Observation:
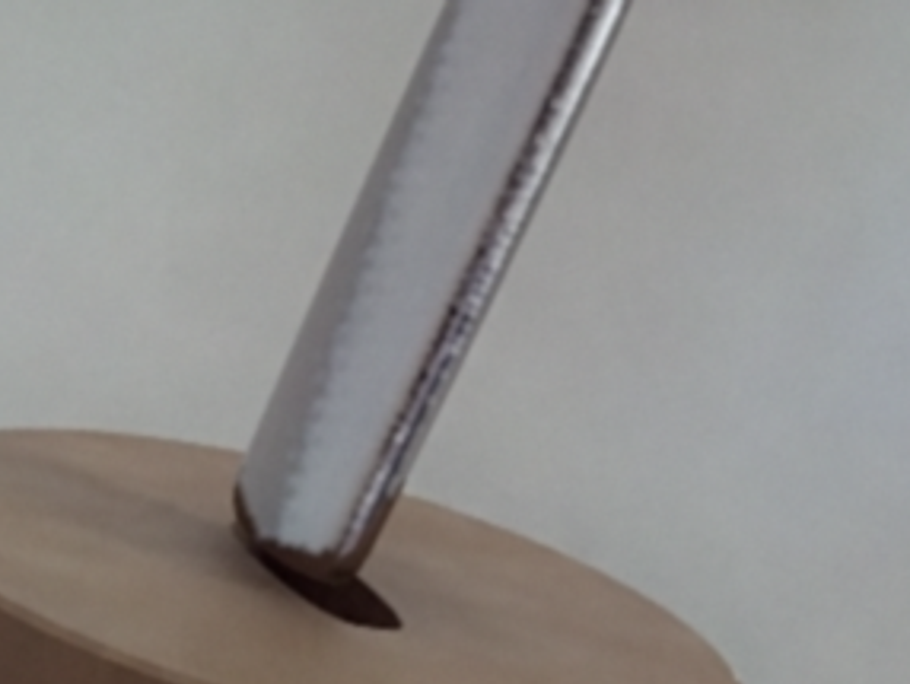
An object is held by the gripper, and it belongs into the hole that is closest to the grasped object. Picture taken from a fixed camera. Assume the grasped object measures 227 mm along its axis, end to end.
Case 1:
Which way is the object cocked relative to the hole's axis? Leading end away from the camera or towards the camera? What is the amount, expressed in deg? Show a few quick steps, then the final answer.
If it were straight, the object would be seen about 75° from end-on
It's seen about 80° from end-on
Its back end leans 80 - 75 = 5° away from the camera, so its leading end points towards the camera
Answer: towards, 5°
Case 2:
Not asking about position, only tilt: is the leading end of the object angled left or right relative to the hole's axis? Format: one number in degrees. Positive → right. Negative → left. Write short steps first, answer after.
Leading end at [283, 551]
30 mm back along its center line: [459, 164]
If it were straight, that would be at [395, 145]
The difference has a component of 66.6 px right
At about 14.45 px/mm, that's 66.6 / 14.45 = 4.6 mm
Its back end leans asin(4.6 / 30) = 9° that way, so its leading end points left
Answer: -9
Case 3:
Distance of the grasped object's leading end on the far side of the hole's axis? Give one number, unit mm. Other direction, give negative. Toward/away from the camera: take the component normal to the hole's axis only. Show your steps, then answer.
Leading end at [283, 551], hole at [313, 573]
Gap along the axis ≈ 1.5 mm
Pushed straight in, it lands at [278, 570]
Its miss has a component of 6.7 px towards the camera
Scale that way ≈ 3.67 px/mm
Offset = 6.7 / 3.67 = 1.8 mm
Answer: -1.8
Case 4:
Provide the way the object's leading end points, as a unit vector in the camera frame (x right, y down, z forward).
[-0.38, 0.88, 0.29]
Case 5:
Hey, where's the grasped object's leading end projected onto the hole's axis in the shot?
[318, 553]
